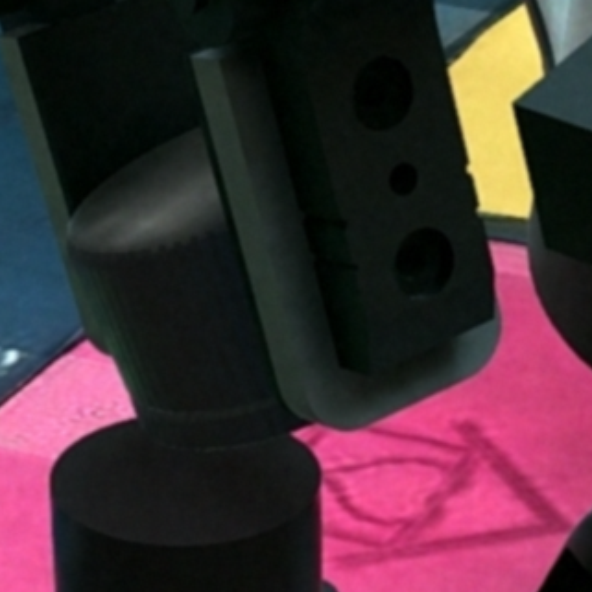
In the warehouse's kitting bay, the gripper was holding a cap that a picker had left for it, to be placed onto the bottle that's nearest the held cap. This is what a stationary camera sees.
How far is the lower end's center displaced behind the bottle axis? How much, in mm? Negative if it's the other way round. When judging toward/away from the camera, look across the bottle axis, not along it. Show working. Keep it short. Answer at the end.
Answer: Lower end at [294, 368], bottle at [185, 474]
Gap along the axis ≈ 10.5 mm
Pushed straight on, it lands at [295, 459]
Its miss has a component of 12.5 px away from the viewer
Scale that way ≈ 4.82 px/mm
Offset = 12.5 / 4.82 = 2.6 mm
So: 2.6
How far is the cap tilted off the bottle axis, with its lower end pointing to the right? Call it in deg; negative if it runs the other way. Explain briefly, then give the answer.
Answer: Lower end at [294, 368]
20 mm back along its center line: [220, 194]
If it were straight, that would be at [292, 185]
The difference has a component of 71.8 px to the left
At about 10.3 px/mm, that's 71.8 / 10.3 = 7.0 mm
Its tail end leans asin(7.0 / 20) = 20° that way, so its lower end points to the right
So: 20
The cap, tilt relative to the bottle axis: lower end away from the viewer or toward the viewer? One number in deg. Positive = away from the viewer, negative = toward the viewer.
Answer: -4
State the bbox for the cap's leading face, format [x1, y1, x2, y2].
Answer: [144, 286, 450, 457]
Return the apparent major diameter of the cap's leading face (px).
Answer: 327 px
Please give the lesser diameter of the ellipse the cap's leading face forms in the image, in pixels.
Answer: 124 px
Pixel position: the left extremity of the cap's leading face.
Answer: [143, 424]
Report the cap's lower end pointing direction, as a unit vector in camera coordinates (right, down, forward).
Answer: [0.40, 0.84, 0.36]
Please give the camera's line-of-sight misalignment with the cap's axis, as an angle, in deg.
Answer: 68 deg
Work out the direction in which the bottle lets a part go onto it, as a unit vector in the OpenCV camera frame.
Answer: [0.06, 0.88, 0.48]
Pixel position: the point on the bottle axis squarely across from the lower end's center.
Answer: [181, 383]
